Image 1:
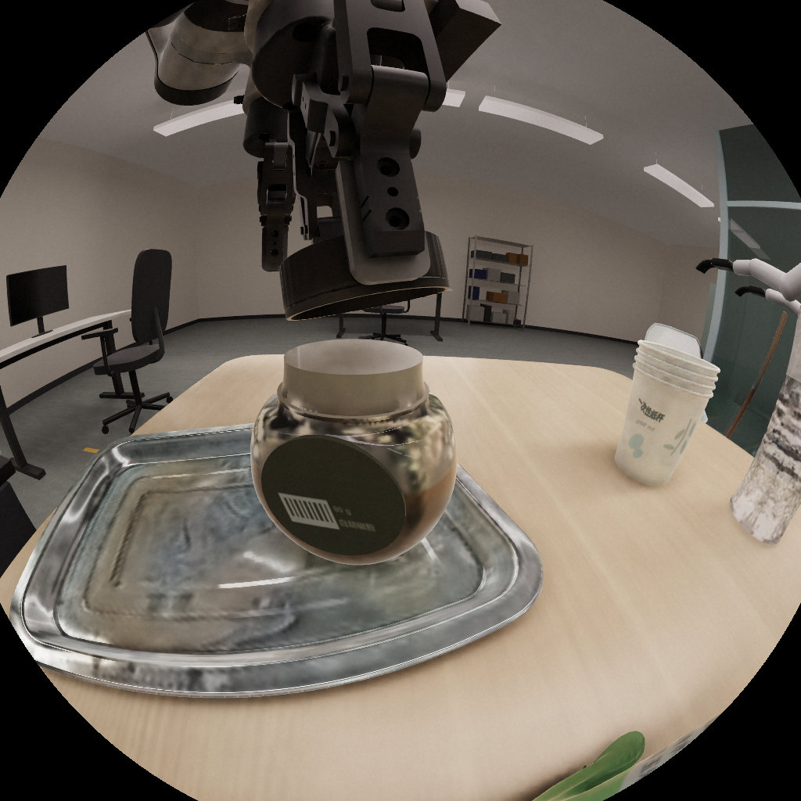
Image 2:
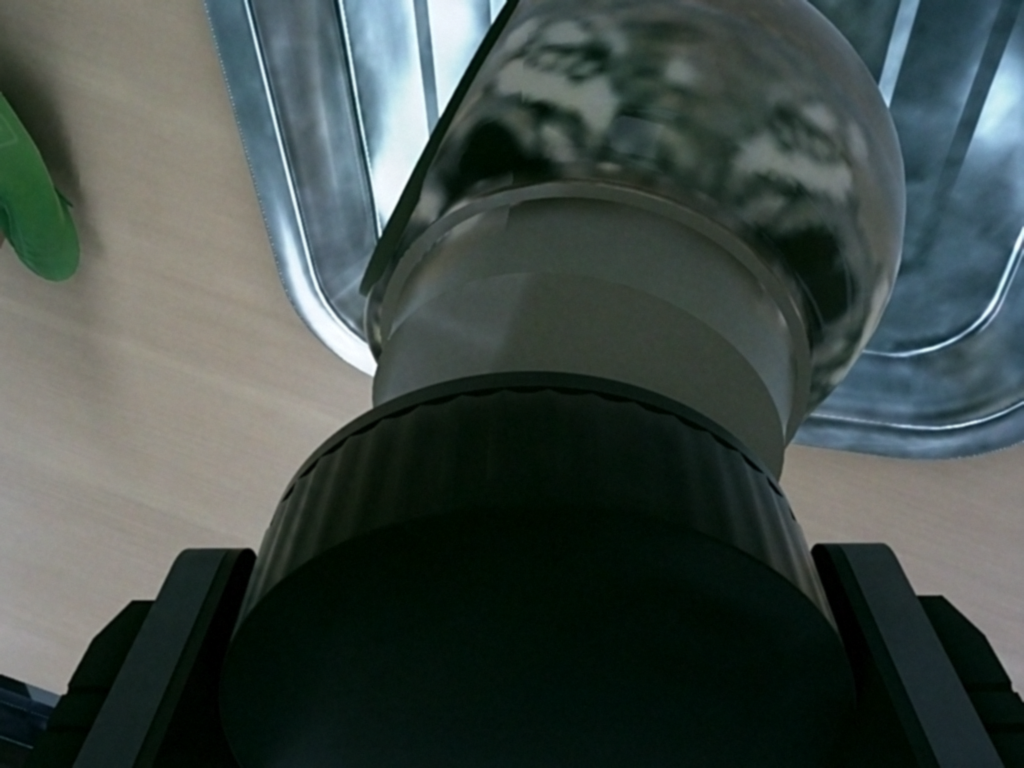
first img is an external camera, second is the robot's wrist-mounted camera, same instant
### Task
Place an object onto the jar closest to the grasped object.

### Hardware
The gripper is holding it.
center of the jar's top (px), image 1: (353, 353)
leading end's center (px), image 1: (368, 303)
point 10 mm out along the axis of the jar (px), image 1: (353, 328)
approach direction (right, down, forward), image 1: [-0.05, 0.92, 0.39]
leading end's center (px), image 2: (532, 592)
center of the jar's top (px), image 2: (566, 445)
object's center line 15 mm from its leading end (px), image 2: (532, 701)
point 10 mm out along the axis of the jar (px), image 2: (551, 502)
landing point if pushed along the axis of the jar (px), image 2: (563, 471)
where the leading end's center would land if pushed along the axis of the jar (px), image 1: (366, 352)
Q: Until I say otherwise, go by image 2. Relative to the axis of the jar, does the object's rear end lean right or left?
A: right
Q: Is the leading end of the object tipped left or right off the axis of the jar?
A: left
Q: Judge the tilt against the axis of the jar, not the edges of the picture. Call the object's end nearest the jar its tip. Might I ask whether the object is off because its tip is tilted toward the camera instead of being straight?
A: No
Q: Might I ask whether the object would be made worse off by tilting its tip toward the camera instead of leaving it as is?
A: No
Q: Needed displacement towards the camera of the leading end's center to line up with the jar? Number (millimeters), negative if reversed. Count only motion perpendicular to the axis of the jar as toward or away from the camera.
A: 5.4
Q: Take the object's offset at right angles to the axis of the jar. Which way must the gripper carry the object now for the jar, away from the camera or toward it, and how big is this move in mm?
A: Toward the camera, 5.4 mm.
